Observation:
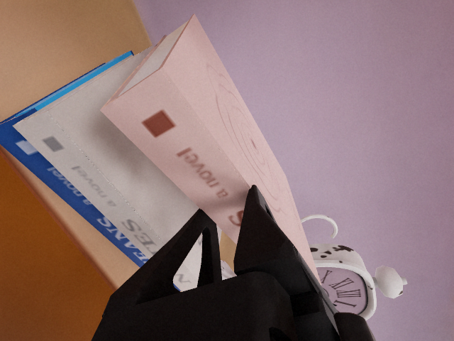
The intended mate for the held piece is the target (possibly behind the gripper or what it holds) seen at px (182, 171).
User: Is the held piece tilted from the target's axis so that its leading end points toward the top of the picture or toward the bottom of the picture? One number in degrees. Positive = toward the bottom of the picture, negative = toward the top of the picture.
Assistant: 11
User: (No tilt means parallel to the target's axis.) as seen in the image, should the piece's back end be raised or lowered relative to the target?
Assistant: it should be lowered.
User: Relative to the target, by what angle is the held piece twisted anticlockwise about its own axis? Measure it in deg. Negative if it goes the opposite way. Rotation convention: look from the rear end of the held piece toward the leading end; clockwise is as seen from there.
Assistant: 4
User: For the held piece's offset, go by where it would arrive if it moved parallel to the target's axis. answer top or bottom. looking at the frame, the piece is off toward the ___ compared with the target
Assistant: bottom
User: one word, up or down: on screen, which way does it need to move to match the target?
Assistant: up
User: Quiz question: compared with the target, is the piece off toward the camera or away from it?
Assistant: Toward it
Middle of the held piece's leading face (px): (226, 168)
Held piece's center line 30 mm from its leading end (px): (254, 155)
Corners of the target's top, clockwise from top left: (47, 110), (152, 44), (227, 191), (211, 296)
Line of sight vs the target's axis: 62°
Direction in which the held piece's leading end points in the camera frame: [-0.86, 0.40, 0.31]
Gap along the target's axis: 55 mm
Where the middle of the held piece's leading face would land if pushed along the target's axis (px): (178, 179)
